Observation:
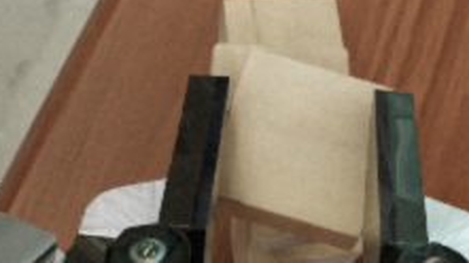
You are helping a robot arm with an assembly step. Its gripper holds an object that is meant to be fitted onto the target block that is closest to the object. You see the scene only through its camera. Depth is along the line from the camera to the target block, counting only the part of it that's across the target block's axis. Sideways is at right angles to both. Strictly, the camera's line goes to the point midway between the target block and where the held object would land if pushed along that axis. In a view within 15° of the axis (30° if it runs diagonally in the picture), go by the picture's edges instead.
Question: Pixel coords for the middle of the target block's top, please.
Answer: (283,111)
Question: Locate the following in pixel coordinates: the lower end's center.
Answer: (298,158)
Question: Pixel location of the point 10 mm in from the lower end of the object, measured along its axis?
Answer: (301,144)
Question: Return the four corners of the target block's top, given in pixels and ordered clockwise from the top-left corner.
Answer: (213,40), (349,45), (356,185), (209,184)
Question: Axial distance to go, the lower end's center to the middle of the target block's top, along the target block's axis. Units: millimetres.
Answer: 4.7 mm
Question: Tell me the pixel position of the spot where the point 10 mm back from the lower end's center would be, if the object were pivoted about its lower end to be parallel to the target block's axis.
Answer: (306,143)
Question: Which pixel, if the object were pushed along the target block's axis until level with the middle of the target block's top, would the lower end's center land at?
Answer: (295,165)
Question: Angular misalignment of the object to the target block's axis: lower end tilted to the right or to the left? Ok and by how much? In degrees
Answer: Right, 4 degrees
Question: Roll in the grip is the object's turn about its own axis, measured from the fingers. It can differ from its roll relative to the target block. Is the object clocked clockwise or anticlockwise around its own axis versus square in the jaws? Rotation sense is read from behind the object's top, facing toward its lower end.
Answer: Clockwise
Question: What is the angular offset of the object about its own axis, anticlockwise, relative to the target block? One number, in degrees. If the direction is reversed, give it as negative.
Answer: -17
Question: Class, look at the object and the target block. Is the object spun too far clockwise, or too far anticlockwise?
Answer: clockwise
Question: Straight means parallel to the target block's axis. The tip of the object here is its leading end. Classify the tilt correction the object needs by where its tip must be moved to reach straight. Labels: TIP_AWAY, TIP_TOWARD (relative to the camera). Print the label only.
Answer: TIP_TOWARD
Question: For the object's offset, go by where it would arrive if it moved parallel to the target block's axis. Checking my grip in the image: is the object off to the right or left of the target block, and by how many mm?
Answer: Right, 6.9 mm
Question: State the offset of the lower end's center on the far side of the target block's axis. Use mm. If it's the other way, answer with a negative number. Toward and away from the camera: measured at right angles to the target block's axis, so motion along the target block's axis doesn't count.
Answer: -9.4
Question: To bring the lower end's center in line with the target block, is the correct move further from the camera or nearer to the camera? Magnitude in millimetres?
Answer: Further, 9.4 mm
